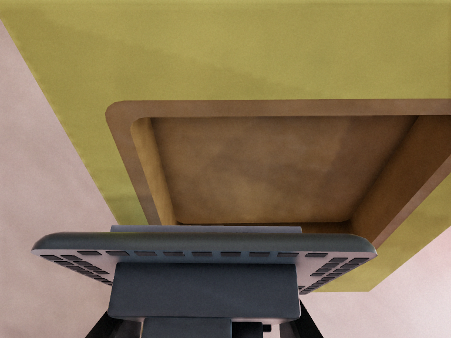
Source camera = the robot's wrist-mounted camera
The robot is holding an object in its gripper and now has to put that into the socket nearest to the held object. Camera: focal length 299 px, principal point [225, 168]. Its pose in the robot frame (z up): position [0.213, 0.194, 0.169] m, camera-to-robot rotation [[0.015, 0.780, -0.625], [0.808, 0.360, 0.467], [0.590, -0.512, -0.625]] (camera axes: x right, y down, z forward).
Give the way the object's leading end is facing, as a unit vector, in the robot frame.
[-0.99, -0.08, 0.15]
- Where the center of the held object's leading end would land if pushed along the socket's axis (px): [212, 232]
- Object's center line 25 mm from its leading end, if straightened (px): [210, 331]
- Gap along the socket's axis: 8.5 mm
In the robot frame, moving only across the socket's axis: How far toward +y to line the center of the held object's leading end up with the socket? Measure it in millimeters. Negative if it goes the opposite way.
9.6
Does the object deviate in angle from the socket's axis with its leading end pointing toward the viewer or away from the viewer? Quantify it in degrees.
Toward, 9 degrees
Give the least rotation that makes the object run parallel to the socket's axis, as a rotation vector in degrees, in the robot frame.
[0, -9, -4]
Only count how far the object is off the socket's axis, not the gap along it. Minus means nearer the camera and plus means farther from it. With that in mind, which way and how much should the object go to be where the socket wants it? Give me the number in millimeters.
-13.8 mm
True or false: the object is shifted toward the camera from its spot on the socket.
False
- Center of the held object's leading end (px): [212, 253]
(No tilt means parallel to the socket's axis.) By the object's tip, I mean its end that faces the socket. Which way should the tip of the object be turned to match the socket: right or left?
Left
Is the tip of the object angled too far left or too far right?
Too far right
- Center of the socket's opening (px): [280, 209]
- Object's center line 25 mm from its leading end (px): [209, 333]
